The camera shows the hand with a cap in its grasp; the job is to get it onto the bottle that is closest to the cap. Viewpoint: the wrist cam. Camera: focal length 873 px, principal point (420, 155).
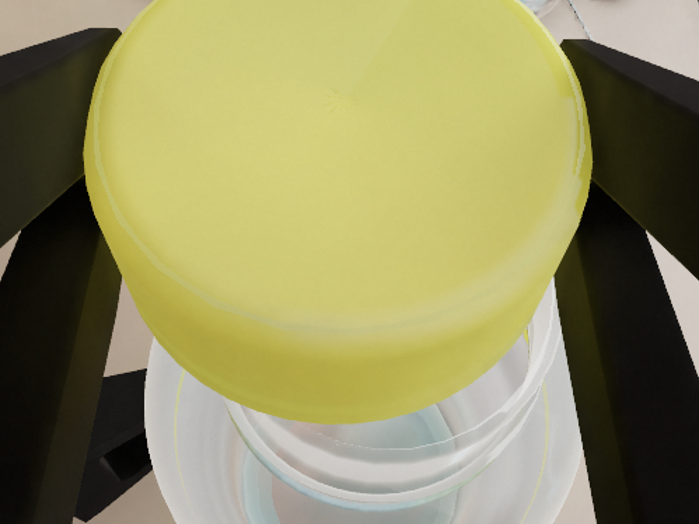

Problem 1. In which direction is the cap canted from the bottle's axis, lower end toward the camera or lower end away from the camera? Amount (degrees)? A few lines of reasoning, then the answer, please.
If it were straight, the cap would be seen about 21° from end-on
It's seen about 29° from end-on
Its rear end leans 29 - 21 = 8° away from the camera, so its lower end points toward the camera
=> Toward, 8 deg
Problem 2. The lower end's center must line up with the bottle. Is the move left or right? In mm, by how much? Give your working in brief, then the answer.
Lower end at (342, 213), bottle at (391, 277)
Gap along the axis ≈ 7.4 mm
Pushed straight on, it lands at (342, 238)
Its miss has a component of 51.6 px left
Scale that way ≈ 9.57 px/mm
Offset = 51.6 / 9.57 = 5.4 mm
=> Right, 5.4 mm
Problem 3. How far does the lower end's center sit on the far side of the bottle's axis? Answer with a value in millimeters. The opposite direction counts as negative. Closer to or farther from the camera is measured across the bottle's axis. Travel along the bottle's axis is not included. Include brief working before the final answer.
Lower end at (342, 213), bottle at (391, 277)
Gap along the axis ≈ 7.4 mm
Pushed straight on, it lands at (342, 238)
Its miss has a component of 35.7 px away from the camera
Scale that way ≈ 9.15 px/mm
Offset = 35.7 / 9.15 = 3.9 mm
=> 3.9
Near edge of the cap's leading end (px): (322, 427)
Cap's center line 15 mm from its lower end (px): (345, 124)
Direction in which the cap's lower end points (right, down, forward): [-0.09, 0.55, 0.83]
